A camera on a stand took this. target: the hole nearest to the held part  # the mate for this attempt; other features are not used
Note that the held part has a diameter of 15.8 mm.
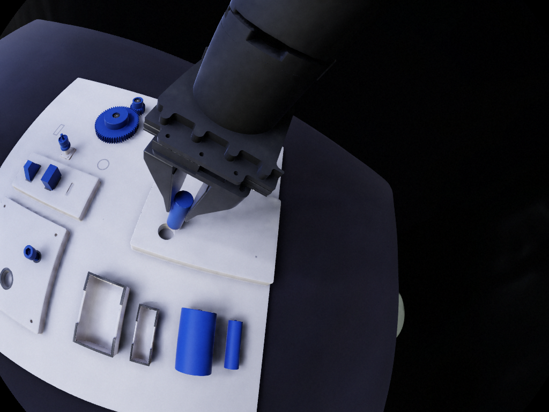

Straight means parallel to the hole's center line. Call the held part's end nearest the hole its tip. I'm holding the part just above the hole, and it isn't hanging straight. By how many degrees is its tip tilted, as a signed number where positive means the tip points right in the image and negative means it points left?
-6°

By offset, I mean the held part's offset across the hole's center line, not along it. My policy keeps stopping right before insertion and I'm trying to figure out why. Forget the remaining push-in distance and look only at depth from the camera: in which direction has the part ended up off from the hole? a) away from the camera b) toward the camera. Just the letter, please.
a

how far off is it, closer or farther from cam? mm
farther, 9 mm

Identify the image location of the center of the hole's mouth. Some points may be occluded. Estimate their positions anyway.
[166, 231]

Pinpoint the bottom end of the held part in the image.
[174, 222]

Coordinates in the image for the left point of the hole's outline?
[157, 230]

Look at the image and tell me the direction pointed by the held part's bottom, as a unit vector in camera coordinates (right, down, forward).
[-0.53, 0.44, 0.72]

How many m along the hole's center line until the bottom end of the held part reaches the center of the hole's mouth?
Hard to tell at this size: probably 0.000 to 0.016 m. A closer look would help.

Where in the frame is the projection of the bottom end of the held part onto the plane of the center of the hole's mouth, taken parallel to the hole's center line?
[174, 223]
